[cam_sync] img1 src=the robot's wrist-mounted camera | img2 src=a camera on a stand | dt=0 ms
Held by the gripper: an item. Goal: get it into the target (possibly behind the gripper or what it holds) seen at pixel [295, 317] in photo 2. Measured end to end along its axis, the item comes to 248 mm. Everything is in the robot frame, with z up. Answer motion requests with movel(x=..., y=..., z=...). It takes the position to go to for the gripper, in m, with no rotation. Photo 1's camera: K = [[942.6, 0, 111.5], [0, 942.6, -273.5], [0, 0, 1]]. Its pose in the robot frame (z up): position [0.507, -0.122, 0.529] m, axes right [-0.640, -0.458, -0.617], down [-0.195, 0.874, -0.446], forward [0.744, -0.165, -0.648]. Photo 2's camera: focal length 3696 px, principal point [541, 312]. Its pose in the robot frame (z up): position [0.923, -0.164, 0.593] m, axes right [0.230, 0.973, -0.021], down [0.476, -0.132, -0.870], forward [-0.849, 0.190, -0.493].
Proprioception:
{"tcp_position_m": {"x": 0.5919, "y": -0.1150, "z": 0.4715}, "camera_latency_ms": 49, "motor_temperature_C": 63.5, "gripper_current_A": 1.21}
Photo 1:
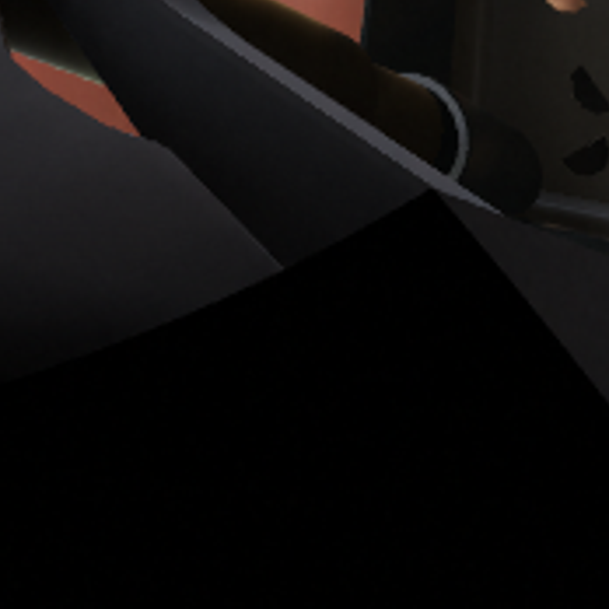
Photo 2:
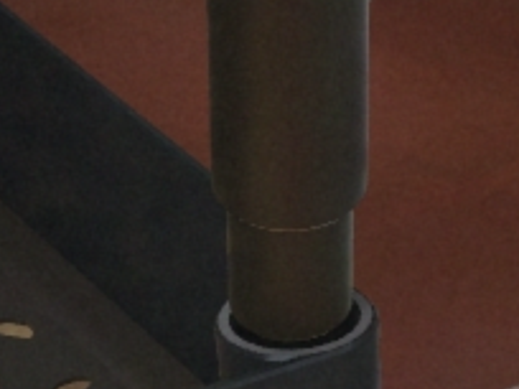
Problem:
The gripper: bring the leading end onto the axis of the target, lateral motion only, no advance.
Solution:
movel(x=0.5917, y=-0.1145, z=0.4715)

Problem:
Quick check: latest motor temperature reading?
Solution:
63.5 C
